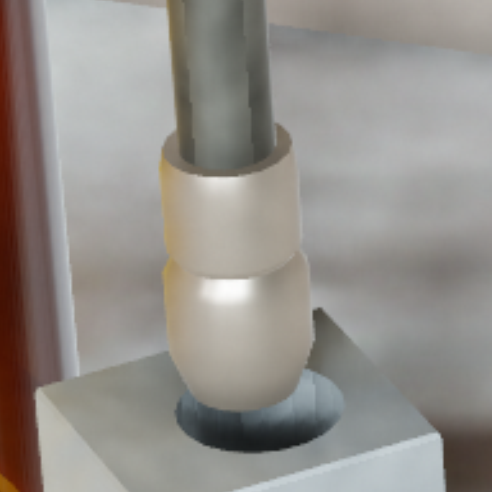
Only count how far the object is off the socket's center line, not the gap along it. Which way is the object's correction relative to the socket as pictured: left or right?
Right
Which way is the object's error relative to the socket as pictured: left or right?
Left
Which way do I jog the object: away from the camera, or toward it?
toward
